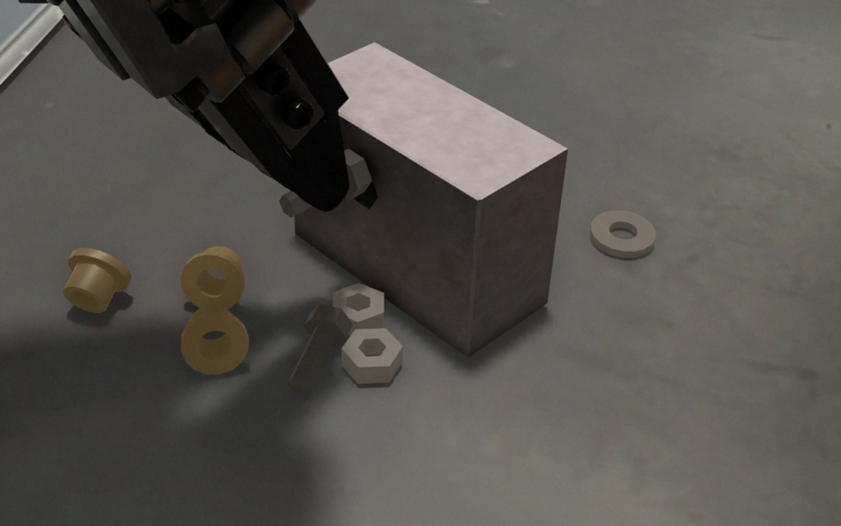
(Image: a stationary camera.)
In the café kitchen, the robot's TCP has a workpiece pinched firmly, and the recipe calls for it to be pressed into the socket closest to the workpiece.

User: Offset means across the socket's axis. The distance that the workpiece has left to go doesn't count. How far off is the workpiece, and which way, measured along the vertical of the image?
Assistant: 3.3 mm toward the top
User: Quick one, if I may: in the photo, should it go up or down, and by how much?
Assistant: Down, 3.3 mm
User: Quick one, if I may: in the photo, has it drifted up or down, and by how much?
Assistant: Up, 3.3 mm
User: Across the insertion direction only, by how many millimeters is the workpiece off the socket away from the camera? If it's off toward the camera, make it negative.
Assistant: -3.2 mm
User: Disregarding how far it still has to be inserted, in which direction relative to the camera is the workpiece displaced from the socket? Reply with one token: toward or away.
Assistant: toward
